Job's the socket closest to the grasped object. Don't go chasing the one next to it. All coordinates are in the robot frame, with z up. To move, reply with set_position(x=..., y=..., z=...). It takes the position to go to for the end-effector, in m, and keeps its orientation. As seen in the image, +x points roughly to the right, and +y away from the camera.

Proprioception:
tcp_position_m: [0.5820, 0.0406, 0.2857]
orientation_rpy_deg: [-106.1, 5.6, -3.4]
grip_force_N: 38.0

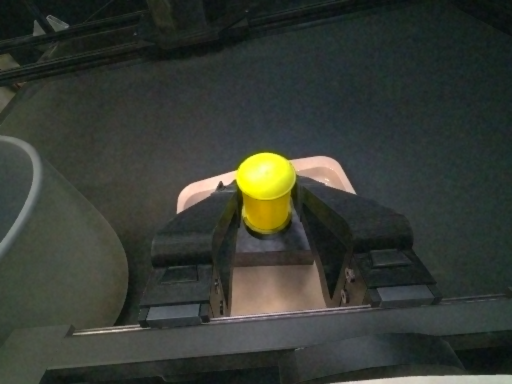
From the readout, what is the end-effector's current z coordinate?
0.2857
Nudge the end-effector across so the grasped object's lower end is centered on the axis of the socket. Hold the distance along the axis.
set_position(x=0.5817, y=0.0386, z=0.2857)
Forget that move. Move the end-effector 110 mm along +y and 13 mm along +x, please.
set_position(x=0.5950, y=0.1506, z=0.2857)
